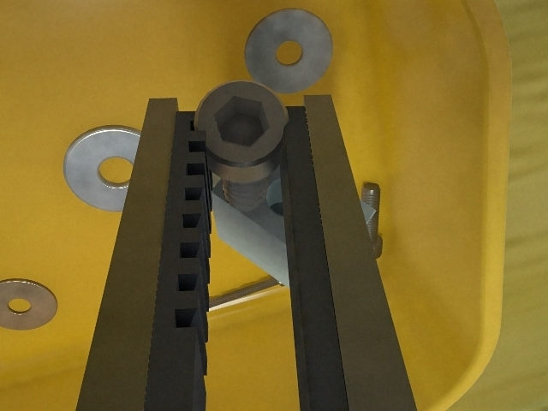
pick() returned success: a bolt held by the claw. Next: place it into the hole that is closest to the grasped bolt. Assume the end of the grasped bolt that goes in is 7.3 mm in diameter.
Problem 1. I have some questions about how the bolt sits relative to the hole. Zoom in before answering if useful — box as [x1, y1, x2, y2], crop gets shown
[150, 90, 380, 320]
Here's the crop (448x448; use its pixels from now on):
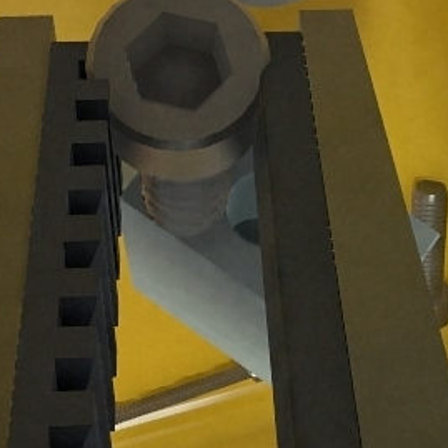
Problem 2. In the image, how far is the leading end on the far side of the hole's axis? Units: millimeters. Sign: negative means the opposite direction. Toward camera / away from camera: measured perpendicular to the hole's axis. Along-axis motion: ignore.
-5.2
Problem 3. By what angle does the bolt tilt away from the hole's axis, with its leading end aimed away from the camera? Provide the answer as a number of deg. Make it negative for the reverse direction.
1
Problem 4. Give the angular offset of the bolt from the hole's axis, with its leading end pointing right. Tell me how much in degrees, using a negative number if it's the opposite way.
1
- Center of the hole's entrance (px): (266, 207)
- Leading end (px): (185, 196)
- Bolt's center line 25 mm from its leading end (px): (179, 84)
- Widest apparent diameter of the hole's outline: 80 px
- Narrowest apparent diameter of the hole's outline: 76 px
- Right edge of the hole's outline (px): (306, 212)
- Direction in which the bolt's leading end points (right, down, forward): [-0.03, 0.27, 0.96]
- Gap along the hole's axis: 17.0 mm
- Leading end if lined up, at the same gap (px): (278, 150)
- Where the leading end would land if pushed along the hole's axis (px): (186, 248)
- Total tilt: 1°
